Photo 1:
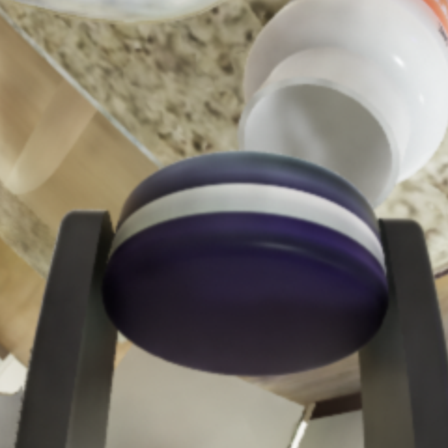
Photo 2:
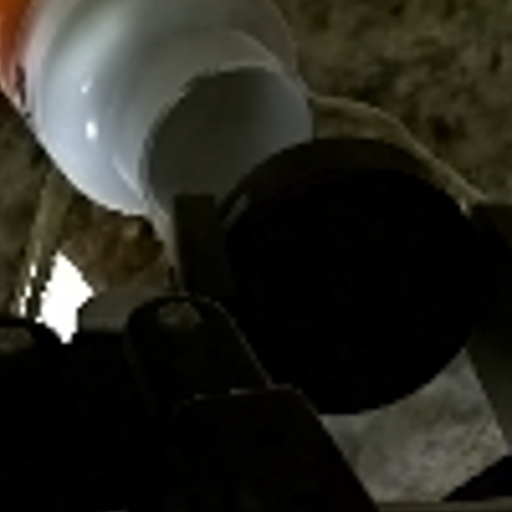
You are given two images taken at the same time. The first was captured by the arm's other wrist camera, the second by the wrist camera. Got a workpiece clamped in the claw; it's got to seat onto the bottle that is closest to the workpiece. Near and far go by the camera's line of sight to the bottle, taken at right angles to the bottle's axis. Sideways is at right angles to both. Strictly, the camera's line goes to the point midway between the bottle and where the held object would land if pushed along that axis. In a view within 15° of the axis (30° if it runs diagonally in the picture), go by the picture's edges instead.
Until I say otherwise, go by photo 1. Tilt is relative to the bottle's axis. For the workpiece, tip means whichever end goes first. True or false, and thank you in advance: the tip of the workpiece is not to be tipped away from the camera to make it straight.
False
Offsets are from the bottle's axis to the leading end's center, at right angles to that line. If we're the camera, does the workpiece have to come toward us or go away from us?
away from us
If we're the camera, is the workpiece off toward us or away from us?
toward us
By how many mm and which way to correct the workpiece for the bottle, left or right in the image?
3 mm right
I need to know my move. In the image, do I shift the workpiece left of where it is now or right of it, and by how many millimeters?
Right of it, 3 mm
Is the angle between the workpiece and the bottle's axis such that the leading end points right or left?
Left
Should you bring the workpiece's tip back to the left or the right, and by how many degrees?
The right, 22°
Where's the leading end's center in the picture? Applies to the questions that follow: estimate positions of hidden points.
[248, 242]
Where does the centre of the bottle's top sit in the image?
[315, 154]
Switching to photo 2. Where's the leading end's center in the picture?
[333, 257]
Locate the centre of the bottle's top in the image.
[232, 151]
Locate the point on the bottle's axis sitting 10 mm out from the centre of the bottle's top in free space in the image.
[260, 179]
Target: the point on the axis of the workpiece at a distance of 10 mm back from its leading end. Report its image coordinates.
[346, 288]
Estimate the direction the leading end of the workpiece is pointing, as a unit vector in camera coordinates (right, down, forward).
[-0.03, -0.31, 0.95]
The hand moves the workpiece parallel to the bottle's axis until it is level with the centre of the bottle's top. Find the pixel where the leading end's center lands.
[242, 165]
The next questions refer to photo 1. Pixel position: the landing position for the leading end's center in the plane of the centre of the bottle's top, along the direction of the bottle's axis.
[307, 139]
